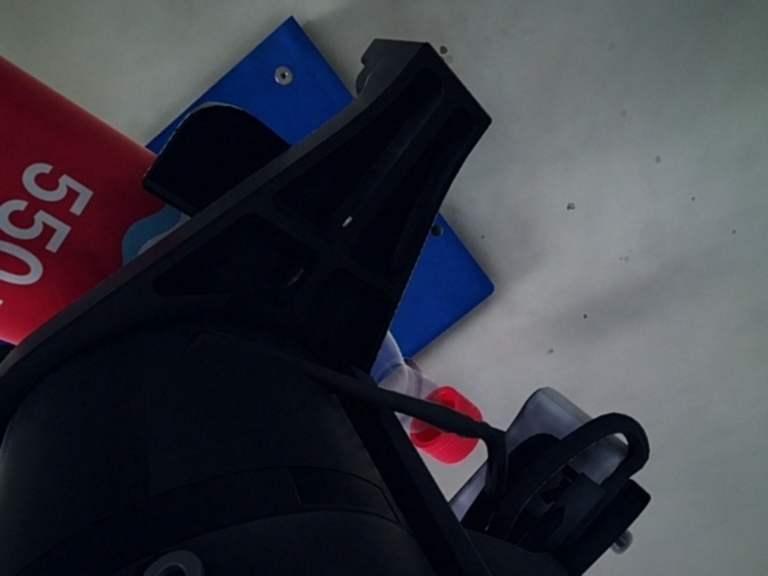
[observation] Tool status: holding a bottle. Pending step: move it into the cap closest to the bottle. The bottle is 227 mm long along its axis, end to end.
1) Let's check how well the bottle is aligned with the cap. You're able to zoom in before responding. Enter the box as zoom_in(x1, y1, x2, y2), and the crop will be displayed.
zoom_in(350, 350, 480, 480)
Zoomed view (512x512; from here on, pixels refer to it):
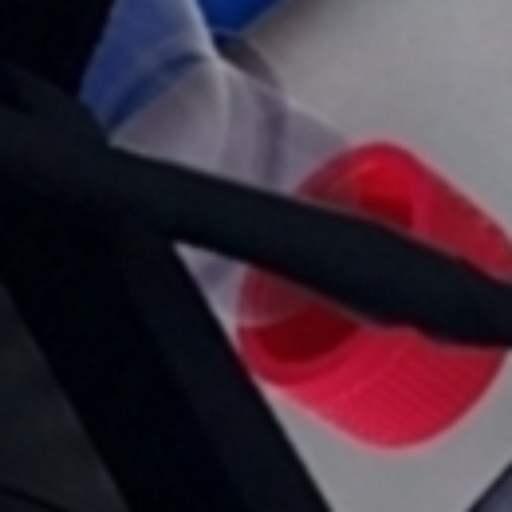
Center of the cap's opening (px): [330, 260]
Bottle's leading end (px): [273, 215]
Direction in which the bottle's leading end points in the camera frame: [0.69, 0.46, 0.56]
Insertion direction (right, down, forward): [0.73, 0.59, 0.33]
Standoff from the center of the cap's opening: 10.7 mm
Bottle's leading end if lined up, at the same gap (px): [265, 213]

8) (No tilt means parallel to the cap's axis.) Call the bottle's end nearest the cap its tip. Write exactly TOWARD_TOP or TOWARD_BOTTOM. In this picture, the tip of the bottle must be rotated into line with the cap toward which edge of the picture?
TOWARD_BOTTOM

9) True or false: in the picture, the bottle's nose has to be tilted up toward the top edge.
False

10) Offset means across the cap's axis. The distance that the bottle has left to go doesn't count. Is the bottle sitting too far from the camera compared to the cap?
No

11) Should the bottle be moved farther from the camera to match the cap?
Yes

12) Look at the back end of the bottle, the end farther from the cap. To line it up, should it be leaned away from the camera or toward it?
Away

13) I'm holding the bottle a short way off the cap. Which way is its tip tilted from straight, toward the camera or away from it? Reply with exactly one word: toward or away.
away
